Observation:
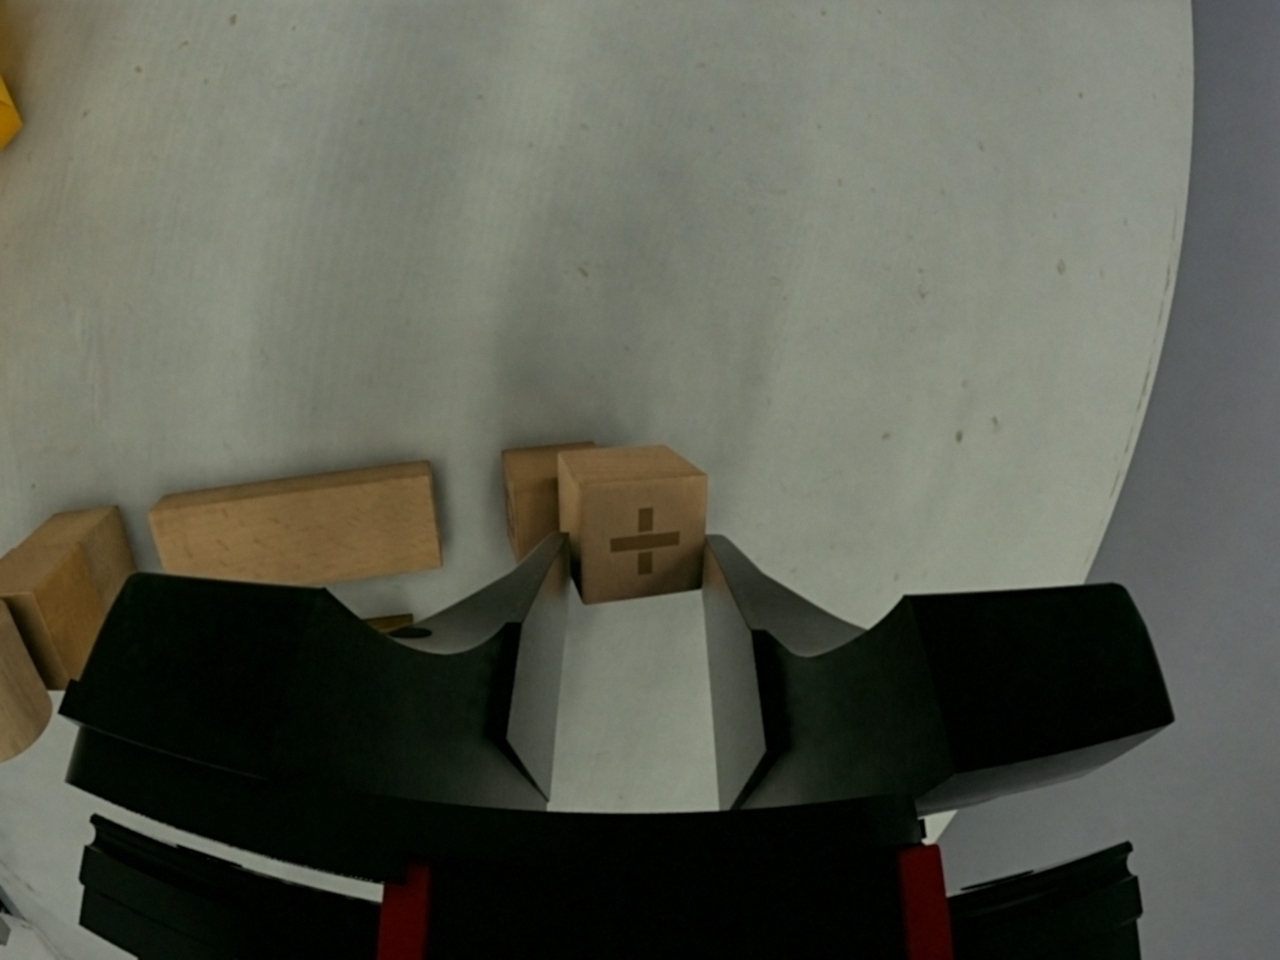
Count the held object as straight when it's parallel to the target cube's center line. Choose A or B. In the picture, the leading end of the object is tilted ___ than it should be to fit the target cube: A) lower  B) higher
A
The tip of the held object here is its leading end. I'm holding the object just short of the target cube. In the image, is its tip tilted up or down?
Down
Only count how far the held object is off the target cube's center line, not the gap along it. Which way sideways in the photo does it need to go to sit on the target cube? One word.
left
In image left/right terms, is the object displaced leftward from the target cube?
No
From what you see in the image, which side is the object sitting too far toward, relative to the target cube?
The right
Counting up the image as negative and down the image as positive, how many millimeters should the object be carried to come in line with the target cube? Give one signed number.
+7.8 mm
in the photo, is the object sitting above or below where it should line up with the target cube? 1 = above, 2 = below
1
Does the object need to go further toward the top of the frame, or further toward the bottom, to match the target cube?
Further toward the bottom
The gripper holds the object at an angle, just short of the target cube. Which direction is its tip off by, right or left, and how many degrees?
Right, 3 degrees
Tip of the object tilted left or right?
Right
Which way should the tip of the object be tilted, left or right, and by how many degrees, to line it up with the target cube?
Left, 3 degrees
